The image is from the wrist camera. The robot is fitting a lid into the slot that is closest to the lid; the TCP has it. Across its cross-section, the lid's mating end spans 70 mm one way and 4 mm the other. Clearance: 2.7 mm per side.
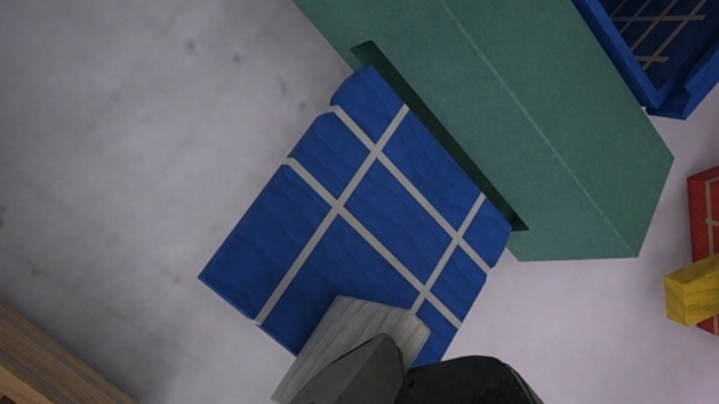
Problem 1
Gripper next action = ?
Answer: Swing the lid's tail end 3° right and 7° closer to the camera, pivoting on its leading end. Then push it straight in.
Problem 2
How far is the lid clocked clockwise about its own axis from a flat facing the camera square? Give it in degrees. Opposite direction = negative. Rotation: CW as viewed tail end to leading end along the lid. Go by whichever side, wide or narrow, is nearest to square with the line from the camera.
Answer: 32
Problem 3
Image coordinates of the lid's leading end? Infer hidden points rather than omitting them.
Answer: (442, 151)
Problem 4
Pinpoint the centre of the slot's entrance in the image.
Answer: (445, 144)
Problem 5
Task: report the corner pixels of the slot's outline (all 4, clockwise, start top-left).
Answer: (348, 48), (371, 39), (530, 230), (506, 232)
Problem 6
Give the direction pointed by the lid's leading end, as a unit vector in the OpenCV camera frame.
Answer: [0.53, -0.77, 0.36]
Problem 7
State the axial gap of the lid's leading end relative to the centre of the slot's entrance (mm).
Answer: 3.5
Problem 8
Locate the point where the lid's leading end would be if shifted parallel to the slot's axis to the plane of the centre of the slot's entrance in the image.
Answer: (447, 142)
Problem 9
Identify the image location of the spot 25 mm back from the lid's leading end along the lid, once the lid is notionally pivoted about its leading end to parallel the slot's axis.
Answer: (402, 221)
